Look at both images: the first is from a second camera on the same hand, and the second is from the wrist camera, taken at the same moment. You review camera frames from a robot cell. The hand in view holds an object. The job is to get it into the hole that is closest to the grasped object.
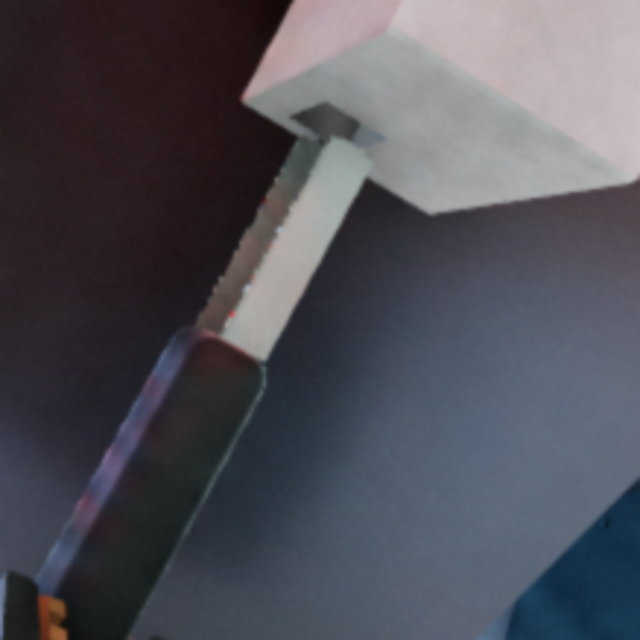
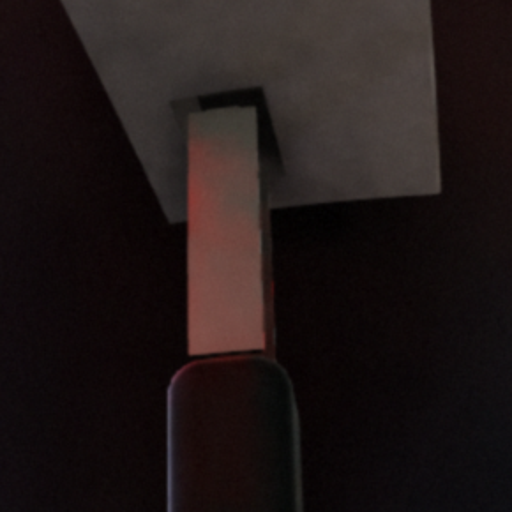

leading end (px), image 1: (338,144)
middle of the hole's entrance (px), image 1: (336,127)
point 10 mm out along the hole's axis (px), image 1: (300,199)
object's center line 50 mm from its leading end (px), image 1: (126,528)
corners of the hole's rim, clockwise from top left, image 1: (288,116), (326,101), (388,139), (346,152)
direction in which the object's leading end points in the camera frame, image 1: [0.48, -0.86, 0.18]
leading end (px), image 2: (230,139)
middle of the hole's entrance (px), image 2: (230,139)
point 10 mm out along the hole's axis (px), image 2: (229,210)
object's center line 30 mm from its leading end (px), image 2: (236,415)
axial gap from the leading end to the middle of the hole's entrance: 2.3 mm
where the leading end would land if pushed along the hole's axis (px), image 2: (230,124)
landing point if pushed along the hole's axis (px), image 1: (346,127)
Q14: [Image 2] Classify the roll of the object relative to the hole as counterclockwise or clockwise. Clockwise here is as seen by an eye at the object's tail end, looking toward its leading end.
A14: clockwise
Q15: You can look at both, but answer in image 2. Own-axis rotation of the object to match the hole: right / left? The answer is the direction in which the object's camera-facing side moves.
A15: left
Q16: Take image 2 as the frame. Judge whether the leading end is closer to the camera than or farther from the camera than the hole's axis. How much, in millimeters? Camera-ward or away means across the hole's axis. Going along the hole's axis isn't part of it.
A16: closer, 2.2 mm
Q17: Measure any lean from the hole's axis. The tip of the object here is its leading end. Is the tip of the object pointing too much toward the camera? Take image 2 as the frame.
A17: Yes
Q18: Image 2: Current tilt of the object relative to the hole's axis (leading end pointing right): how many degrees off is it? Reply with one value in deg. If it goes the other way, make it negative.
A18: -1
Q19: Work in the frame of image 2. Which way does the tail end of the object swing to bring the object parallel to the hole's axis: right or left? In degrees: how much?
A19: left, 1 degree
